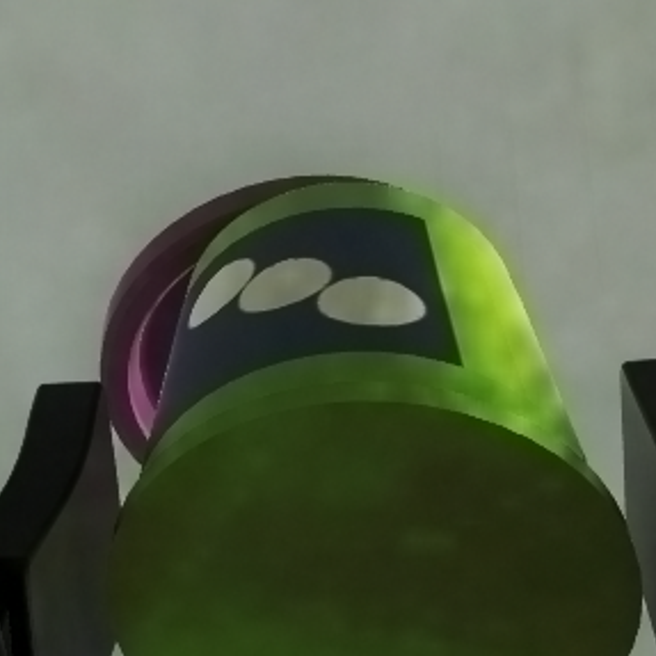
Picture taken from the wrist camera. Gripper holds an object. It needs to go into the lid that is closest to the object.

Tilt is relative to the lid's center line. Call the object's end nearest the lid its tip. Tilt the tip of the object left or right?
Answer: Left
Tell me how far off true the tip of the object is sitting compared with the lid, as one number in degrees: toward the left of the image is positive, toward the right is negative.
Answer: -5°
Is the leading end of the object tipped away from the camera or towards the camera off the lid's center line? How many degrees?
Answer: 2° away
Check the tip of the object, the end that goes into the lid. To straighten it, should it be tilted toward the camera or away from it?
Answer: Toward the camera
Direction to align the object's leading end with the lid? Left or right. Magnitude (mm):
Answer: 5.5 mm left
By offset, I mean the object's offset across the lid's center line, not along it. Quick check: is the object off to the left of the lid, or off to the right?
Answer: It's off to the right.
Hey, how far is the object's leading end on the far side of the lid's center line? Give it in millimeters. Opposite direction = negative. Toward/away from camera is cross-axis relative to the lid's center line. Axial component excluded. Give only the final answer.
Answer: -10.5
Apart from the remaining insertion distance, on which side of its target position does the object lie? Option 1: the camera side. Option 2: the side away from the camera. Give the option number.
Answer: 1
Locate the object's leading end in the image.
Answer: [348, 309]
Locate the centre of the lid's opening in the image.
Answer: [309, 373]
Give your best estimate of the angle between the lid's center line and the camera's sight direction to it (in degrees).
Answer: 39
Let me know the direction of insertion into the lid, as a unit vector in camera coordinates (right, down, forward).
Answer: [0.00, -0.44, 0.90]
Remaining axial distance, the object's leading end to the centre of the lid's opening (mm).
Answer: 2.3 mm
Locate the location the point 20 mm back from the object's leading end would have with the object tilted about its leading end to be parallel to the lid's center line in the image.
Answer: [366, 424]
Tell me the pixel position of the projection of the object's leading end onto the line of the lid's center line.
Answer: [310, 386]
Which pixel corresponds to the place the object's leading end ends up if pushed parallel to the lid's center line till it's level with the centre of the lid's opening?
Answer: [346, 297]
